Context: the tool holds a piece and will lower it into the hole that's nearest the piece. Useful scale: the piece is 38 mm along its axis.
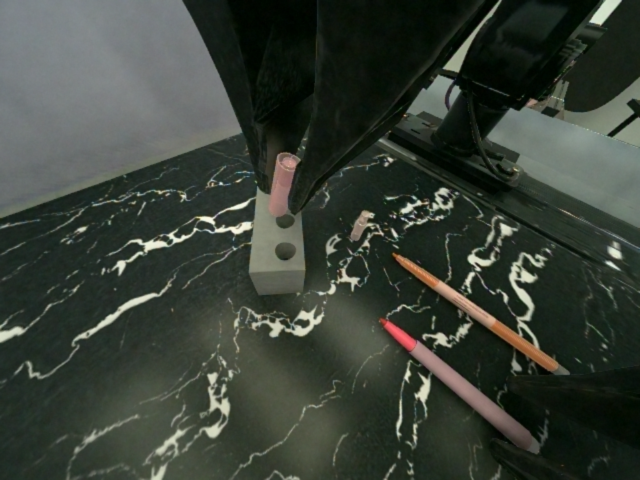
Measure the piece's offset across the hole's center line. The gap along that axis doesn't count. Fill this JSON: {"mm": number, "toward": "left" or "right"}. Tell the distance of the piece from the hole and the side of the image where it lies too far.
{"mm": 4.6, "toward": "left"}
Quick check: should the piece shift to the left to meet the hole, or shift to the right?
It should shift to the right.
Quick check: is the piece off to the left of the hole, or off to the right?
It's off to the left.
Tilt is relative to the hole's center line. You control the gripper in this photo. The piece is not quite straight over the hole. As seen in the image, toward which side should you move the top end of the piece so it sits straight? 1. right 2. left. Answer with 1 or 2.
2
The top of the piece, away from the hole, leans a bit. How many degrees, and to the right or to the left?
12.1° to the right
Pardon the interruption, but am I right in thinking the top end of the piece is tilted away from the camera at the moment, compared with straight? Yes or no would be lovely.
No
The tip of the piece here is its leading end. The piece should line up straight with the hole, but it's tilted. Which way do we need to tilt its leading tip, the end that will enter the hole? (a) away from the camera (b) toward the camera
b
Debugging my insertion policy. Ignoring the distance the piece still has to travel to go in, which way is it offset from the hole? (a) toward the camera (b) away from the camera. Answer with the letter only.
a
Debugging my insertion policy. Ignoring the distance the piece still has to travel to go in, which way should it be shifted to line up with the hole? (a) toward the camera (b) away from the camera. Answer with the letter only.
b
